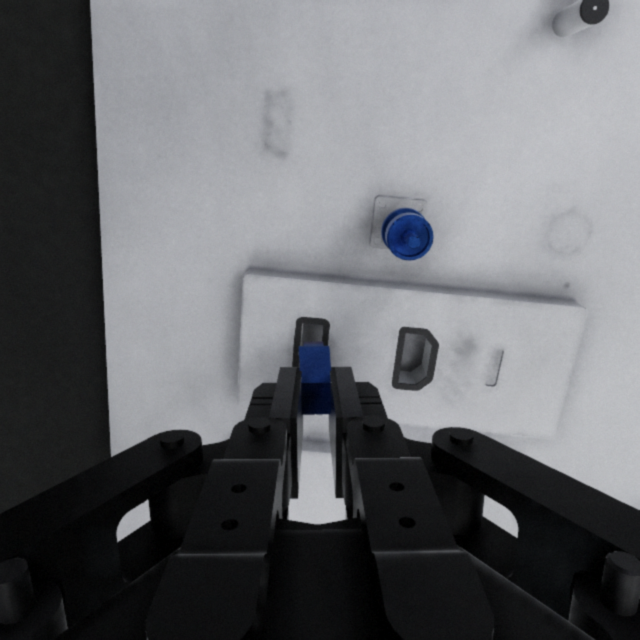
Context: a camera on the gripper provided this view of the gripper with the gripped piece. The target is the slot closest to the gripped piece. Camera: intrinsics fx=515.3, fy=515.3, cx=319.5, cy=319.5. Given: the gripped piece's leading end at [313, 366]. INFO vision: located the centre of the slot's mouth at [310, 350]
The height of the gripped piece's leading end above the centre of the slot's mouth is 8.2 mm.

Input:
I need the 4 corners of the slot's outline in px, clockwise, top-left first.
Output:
[301, 322], [323, 324], [318, 376], [297, 374]
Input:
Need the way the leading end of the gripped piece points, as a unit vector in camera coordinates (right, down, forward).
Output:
[-0.04, -0.25, 0.97]
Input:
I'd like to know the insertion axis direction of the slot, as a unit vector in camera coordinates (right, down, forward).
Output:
[0.03, -0.31, 0.95]
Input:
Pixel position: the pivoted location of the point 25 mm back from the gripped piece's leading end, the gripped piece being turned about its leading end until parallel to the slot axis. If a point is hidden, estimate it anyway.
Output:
[310, 400]
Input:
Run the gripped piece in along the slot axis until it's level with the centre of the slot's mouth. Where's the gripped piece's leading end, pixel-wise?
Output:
[314, 357]
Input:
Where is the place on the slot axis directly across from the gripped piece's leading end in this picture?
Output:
[309, 359]
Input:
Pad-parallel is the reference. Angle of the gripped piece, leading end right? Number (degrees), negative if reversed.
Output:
-1
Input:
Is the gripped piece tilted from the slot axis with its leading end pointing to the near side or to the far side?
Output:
far side
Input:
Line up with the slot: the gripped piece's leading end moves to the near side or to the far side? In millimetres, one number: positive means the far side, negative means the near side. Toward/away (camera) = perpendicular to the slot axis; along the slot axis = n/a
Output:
-2.6
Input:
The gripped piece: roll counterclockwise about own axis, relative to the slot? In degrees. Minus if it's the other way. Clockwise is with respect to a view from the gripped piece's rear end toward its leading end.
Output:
6
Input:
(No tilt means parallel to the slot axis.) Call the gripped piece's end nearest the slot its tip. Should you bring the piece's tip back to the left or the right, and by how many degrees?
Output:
The right, 3°
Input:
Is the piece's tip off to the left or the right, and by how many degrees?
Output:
The left, 3°
